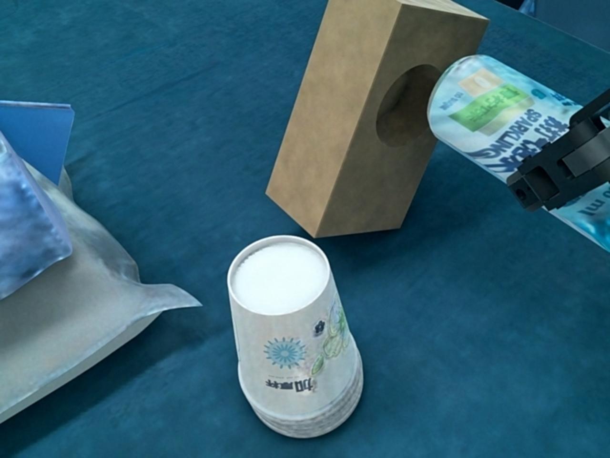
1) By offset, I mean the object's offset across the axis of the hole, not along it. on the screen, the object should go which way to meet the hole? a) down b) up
a

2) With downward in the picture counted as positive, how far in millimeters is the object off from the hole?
-21 mm

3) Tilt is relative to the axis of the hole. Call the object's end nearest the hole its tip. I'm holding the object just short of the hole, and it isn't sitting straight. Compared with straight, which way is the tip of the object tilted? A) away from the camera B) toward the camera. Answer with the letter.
B

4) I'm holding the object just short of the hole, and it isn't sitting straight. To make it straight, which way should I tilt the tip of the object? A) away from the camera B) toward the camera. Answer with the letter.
A

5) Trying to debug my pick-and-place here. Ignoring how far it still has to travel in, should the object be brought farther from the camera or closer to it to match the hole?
Closer

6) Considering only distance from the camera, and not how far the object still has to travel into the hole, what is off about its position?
It is too far from the camera
